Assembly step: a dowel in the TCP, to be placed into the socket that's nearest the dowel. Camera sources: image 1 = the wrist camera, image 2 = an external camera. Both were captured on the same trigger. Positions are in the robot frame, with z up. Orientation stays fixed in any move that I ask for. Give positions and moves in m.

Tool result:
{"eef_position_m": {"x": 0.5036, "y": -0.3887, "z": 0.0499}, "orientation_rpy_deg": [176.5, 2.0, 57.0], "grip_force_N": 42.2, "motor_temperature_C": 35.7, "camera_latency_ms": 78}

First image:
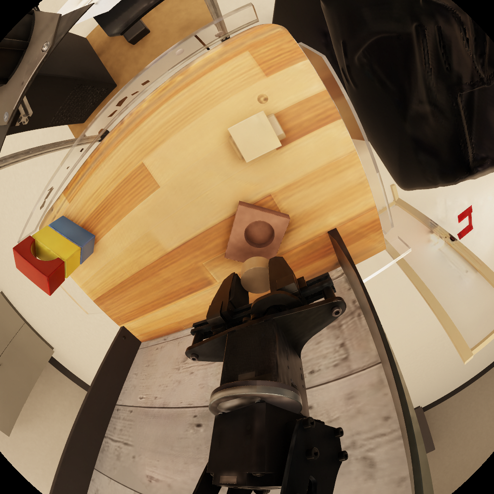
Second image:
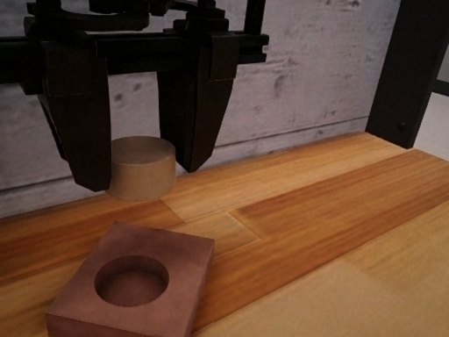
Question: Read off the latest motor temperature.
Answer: 35.7 C
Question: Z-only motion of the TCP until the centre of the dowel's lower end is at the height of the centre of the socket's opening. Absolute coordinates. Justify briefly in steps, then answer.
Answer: Now at {"x": 0.5036, "y": -0.3887, "z": 0.0499}
Move by {"x": 0.0000, "y": 0.0000, "z": -0.0322}
x: 0.5036 + 0.0000 = 0.5036
y: -0.3887 + 0.0000 = -0.3887
z: 0.0499 - 0.0322 = 0.0177
So: {"x": 0.5036, "y": -0.3887, "z": 0.0177}
